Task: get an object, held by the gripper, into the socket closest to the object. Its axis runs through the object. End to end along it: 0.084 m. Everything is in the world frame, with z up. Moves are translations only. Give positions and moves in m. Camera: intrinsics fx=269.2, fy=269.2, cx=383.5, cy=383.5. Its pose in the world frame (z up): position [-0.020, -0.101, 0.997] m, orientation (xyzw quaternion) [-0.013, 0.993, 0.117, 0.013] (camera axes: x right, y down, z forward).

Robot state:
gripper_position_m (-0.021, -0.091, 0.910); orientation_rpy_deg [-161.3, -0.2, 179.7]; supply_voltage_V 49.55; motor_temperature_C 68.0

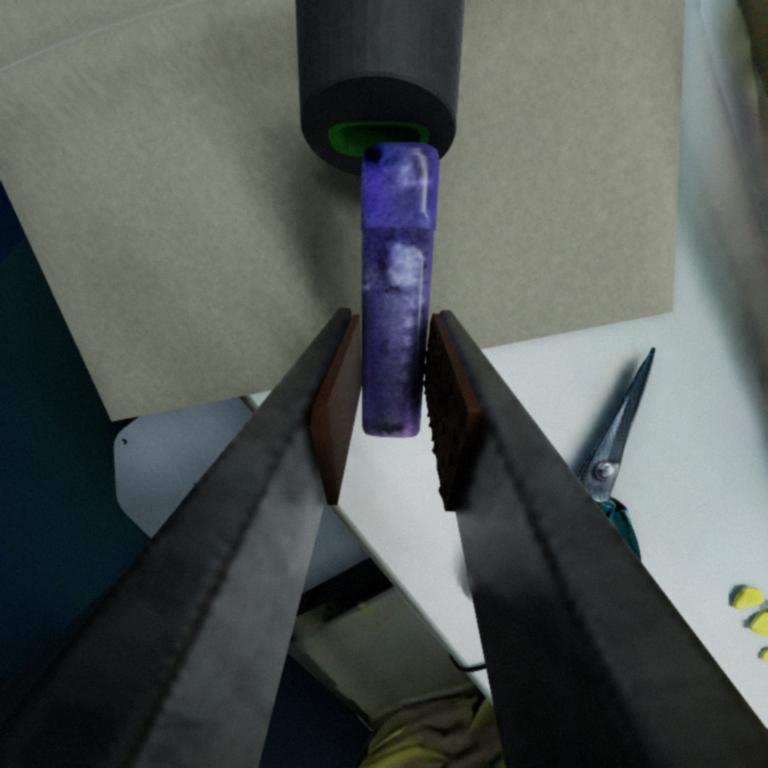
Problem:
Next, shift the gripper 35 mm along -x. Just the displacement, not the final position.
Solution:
(-0.035, 0.000, 0.000)
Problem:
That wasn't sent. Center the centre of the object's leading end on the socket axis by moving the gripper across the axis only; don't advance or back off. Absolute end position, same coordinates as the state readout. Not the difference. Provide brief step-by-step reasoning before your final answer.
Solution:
Now at (-0.021, -0.091, 0.910)
Move by (0.006, 0.000, -0.002)
x: -0.021 + 0.006 = -0.015
y: -0.091 + 0.000 = -0.091
z: 0.910 - 0.002 = 0.908
=> (-0.015, -0.091, 0.908)
